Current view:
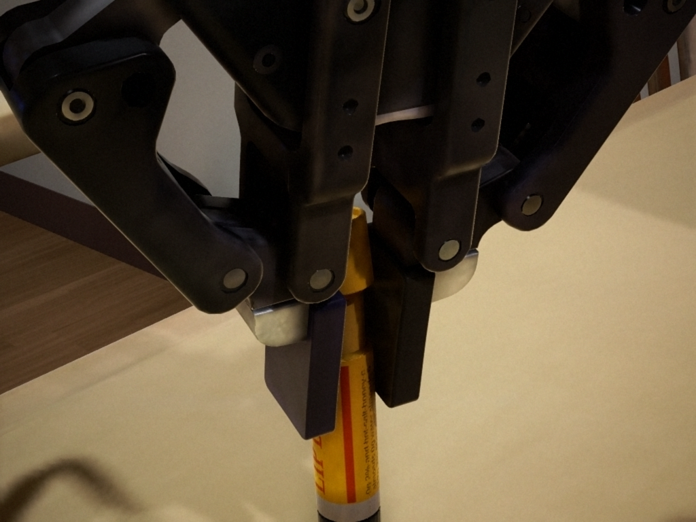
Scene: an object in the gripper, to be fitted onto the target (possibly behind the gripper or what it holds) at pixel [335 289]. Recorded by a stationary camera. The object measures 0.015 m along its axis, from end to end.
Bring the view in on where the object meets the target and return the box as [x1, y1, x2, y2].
[280, 240, 390, 350]
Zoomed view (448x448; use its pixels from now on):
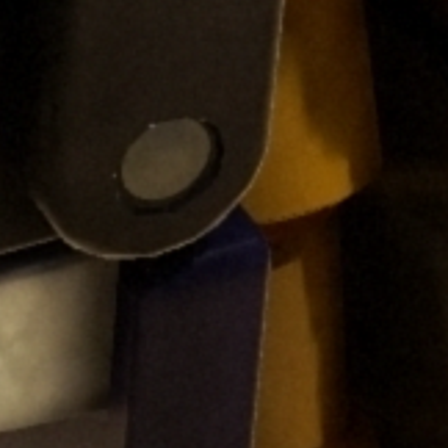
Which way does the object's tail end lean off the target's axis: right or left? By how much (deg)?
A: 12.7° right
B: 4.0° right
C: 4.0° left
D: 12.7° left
C
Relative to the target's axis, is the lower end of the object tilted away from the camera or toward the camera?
Toward
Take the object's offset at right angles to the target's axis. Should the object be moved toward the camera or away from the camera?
away from the camera
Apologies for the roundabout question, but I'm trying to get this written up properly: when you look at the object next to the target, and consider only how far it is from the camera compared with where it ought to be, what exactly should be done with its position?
Move it farther from the camera
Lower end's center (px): (236, 185)
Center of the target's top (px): (227, 201)
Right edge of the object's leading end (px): (383, 167)
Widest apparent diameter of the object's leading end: 294 px
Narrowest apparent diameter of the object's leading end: 89 px
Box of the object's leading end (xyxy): [90, 138, 383, 235]
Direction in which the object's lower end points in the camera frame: [0.12, 0.95, 0.28]
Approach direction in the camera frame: [0.05, 0.91, 0.41]
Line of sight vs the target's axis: 64.7°
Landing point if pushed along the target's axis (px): (239, 227)
